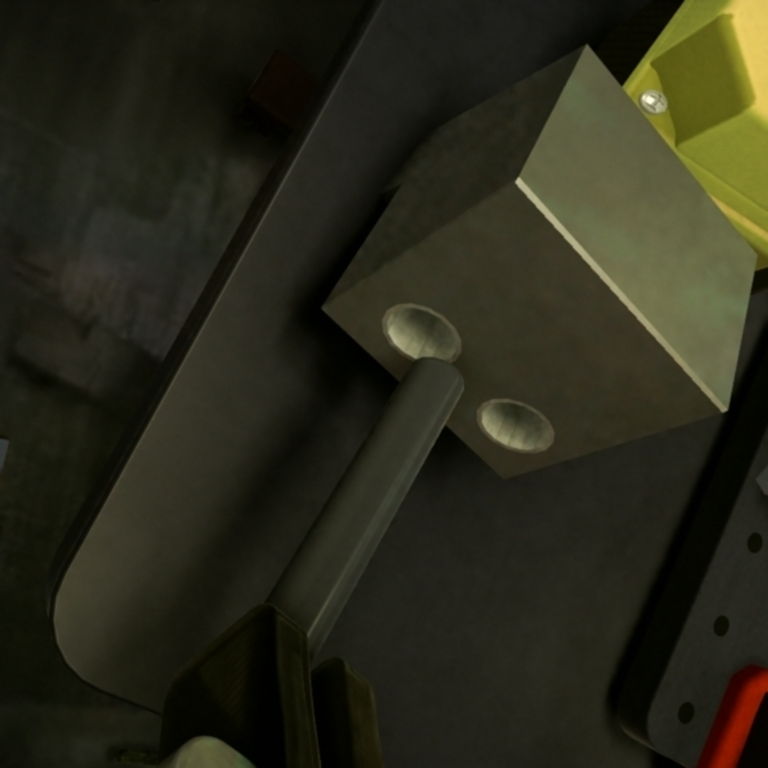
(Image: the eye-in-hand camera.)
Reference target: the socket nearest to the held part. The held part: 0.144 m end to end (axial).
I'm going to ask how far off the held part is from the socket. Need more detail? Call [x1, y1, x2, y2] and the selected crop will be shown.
[250, 240, 560, 550]
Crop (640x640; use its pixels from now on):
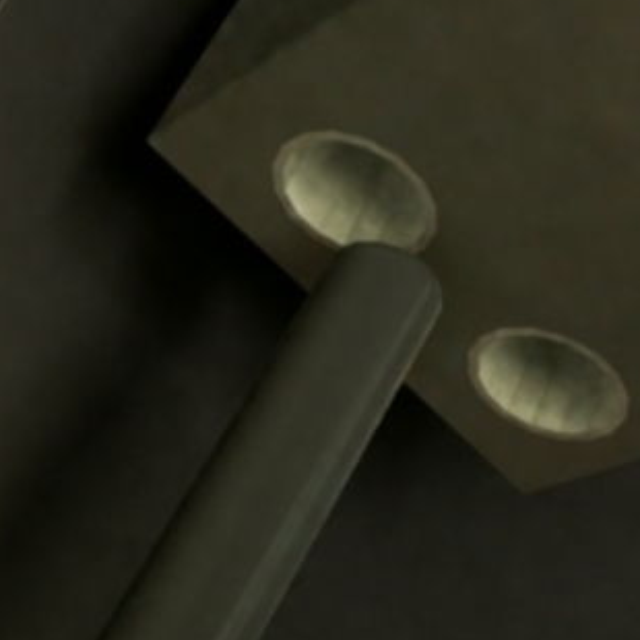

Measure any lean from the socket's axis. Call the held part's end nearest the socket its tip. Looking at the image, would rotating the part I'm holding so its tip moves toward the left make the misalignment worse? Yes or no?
No

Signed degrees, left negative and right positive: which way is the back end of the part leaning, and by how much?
-3°

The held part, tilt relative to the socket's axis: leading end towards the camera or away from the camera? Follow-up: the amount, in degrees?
Towards, 5°

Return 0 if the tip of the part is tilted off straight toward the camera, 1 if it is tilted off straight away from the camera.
0

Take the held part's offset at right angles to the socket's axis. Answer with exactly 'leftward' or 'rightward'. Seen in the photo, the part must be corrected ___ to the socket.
leftward

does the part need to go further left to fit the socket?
yes
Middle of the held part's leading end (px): [394, 271]
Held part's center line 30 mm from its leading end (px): [246, 529]
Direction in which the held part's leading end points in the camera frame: [0.45, -0.72, 0.53]
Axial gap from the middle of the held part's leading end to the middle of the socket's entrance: 6 mm
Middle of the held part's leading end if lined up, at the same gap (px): [330, 240]
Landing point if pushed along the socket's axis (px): [415, 228]
